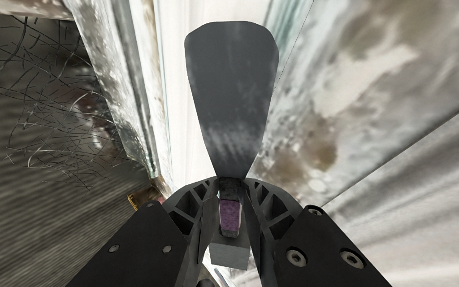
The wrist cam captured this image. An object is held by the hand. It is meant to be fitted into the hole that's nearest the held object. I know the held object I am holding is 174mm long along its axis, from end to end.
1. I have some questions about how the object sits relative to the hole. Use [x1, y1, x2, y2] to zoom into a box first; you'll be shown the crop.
[180, 170, 280, 270]
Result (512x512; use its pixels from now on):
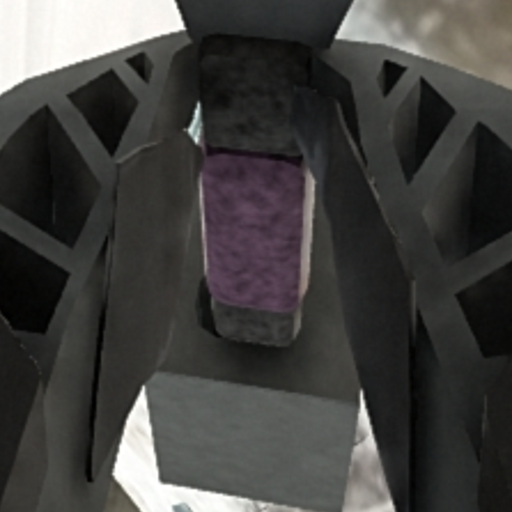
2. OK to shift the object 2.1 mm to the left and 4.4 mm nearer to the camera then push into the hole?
Not yet. That move goes the wrong way. Shift the object 2.1 mm to the left and 4.4 mm further from the camera. Then push it straight in.
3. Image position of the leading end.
(257, 320)
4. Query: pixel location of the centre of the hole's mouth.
(247, 301)
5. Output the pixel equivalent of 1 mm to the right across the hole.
4.7
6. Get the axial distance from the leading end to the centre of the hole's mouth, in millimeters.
1.0 mm
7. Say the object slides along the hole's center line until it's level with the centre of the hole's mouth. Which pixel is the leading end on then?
(257, 322)
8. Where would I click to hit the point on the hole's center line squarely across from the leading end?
(247, 298)
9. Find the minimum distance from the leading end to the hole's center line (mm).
4.9 mm
